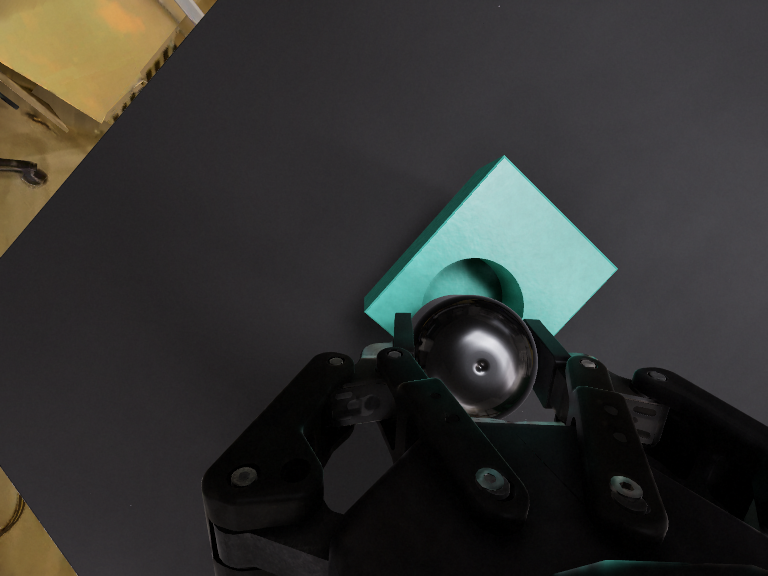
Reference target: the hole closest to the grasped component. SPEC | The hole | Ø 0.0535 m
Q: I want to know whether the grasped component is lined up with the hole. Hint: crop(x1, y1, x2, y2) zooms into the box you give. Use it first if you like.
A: crop(280, 200, 580, 500)
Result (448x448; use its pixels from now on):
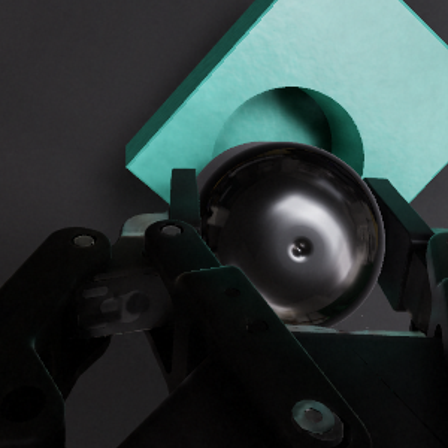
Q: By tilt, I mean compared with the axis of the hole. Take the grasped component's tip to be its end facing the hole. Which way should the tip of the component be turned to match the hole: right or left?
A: Left
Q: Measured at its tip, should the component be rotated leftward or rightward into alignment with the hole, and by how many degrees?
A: Leftward, 4°
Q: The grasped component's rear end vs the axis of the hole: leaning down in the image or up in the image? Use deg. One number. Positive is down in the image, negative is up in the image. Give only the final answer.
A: -10
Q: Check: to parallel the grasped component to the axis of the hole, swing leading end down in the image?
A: No
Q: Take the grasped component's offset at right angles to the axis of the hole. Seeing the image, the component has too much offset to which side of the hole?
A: The left
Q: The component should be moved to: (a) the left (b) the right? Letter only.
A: b
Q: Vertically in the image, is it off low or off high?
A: Low
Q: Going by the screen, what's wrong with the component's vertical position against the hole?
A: It's low
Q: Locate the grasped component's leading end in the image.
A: (263, 219)
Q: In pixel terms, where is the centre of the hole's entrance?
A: (288, 163)
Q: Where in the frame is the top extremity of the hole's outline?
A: (291, 86)
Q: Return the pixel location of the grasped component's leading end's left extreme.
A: (184, 220)
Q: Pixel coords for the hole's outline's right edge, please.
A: (364, 163)
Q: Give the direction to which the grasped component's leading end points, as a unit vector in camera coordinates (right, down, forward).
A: [0.03, 0.03, 1.00]
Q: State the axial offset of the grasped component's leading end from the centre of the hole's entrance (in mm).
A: 8.0
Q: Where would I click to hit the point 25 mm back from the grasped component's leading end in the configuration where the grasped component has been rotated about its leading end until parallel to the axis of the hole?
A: (284, 246)
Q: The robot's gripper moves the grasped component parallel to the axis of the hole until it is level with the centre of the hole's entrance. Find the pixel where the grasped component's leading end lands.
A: (257, 212)
